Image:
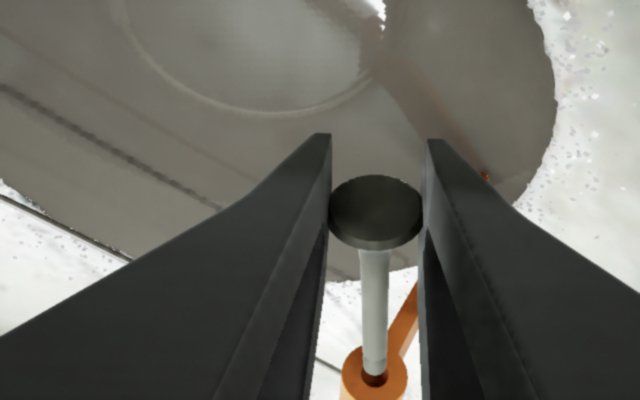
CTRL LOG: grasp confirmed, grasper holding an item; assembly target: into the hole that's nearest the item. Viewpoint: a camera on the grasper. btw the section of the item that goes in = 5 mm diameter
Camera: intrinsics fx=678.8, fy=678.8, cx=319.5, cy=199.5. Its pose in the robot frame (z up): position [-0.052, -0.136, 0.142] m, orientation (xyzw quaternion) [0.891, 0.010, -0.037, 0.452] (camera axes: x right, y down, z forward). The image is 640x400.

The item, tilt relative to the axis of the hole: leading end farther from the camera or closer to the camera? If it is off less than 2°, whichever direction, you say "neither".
closer
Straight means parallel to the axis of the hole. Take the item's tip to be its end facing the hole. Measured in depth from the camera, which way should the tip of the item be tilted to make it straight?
Away from the camera
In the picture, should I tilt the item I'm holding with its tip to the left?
Yes
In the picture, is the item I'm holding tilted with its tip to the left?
No
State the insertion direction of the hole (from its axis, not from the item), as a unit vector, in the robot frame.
[-0.02, -1.00, 0.00]
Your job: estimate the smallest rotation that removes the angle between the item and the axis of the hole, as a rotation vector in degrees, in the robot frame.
[6, 0, -4]
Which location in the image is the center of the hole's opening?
(374, 374)
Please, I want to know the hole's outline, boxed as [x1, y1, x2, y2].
[361, 361, 388, 387]
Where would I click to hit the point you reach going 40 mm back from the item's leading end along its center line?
(374, 245)
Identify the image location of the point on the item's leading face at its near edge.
(372, 375)
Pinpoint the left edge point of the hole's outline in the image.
(361, 371)
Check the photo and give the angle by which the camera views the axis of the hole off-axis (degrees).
22°
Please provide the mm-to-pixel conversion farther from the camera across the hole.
4.4
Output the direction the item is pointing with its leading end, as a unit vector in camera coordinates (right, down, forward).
[0.06, 0.67, 0.74]
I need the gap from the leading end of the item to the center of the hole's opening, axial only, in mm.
6.0 mm
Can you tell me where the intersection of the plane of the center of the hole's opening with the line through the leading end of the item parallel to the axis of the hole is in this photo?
(372, 376)
